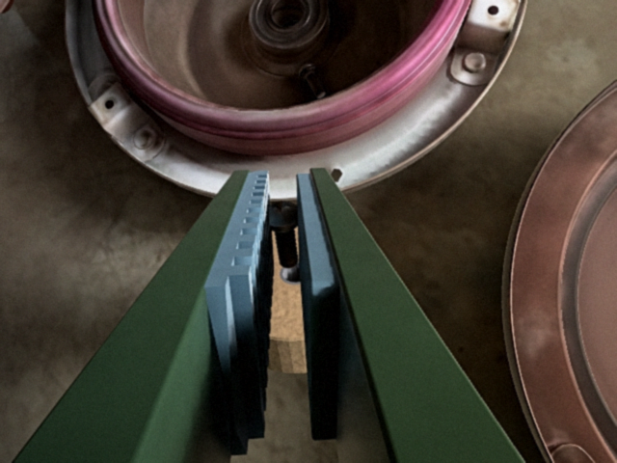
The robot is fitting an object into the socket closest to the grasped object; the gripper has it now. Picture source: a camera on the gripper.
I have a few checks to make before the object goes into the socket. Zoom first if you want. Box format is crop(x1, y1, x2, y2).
crop(230, 190, 420, 380)
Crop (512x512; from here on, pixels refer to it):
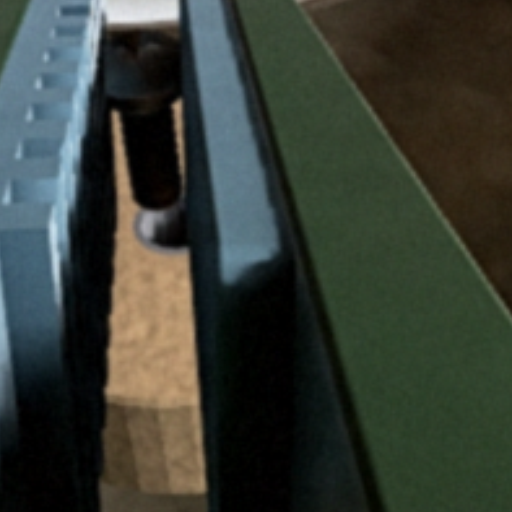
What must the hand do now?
Move the object 1.6 mm right and 8.1 mm to the far side. Then push it straight in.
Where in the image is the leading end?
(158, 195)
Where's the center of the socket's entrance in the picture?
(178, 222)
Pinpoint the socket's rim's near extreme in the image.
(181, 248)
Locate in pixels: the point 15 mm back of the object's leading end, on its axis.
(137, 55)
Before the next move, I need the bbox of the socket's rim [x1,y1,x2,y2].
[140, 197, 215, 248]
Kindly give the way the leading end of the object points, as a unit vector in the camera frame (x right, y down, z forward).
[0.08, 0.80, 0.60]
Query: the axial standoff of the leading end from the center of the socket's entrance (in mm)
11.0 mm
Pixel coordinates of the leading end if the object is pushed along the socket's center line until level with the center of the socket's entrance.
(169, 281)
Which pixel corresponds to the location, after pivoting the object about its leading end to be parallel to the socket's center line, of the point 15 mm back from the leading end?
(139, 54)
